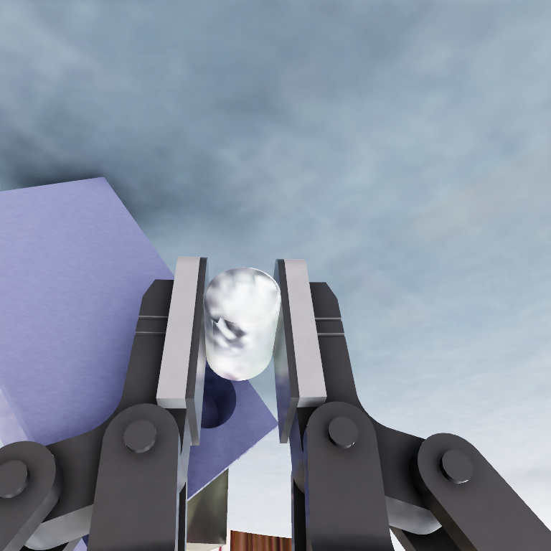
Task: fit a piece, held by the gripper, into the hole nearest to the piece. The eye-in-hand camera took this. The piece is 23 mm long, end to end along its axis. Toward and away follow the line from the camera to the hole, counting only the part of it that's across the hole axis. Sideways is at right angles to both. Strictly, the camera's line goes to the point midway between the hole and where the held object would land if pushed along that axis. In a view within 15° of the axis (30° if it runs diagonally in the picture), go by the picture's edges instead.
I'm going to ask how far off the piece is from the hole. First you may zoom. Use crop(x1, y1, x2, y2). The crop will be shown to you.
crop(140, 270, 350, 480)
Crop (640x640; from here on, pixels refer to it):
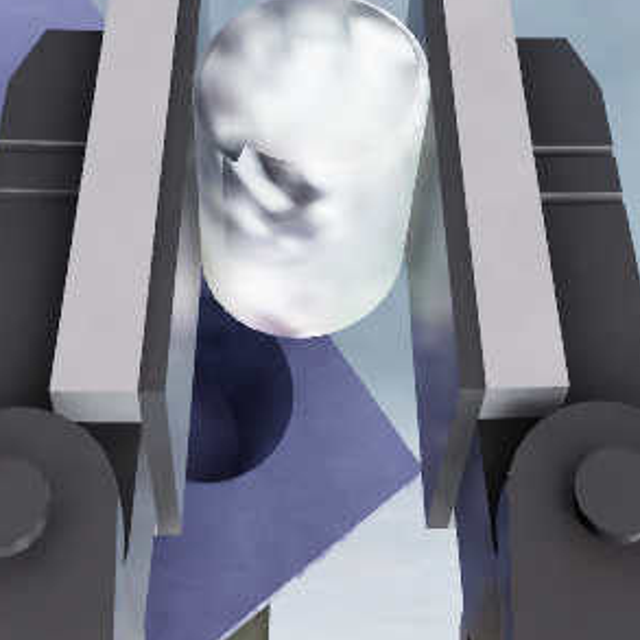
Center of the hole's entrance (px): [202, 385]
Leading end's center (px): [303, 247]
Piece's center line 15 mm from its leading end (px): [310, 142]
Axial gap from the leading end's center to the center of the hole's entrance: 22.1 mm
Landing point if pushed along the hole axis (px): [204, 356]

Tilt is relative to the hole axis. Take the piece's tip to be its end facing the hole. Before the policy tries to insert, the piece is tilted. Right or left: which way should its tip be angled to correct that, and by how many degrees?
Left, 19 degrees

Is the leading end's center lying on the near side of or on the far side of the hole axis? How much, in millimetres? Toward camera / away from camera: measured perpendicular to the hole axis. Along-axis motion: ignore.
2.3 mm to the far side

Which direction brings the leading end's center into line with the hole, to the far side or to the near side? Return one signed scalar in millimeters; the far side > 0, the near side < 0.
-2.3
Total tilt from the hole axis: 23°
